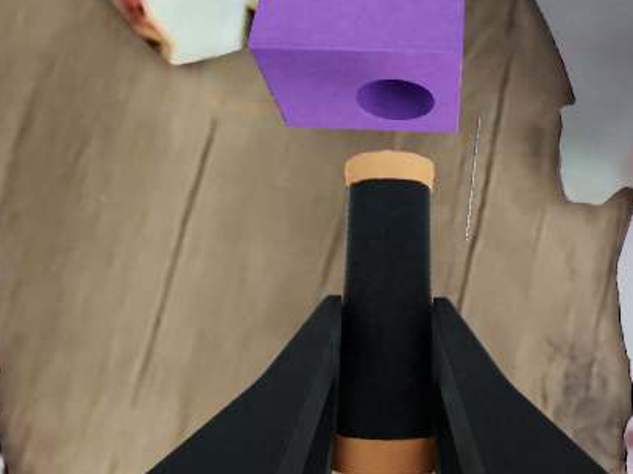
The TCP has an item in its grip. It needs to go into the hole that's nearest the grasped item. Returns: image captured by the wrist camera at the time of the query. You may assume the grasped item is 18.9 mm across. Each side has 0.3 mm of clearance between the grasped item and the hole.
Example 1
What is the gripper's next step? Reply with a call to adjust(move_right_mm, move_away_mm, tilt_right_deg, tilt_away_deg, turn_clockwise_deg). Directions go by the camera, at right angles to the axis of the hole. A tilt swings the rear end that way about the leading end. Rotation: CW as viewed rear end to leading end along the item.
adjust(0.0, 9.8, -4, -6, 0)
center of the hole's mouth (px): (395, 100)
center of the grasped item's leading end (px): (389, 164)
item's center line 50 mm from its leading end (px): (384, 425)
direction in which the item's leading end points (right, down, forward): [0.01, -0.93, 0.38]
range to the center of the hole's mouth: 14.1 cm
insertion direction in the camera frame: [0.07, -0.88, 0.47]
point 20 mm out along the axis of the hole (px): (388, 174)
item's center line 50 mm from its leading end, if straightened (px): (366, 426)
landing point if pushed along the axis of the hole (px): (397, 79)
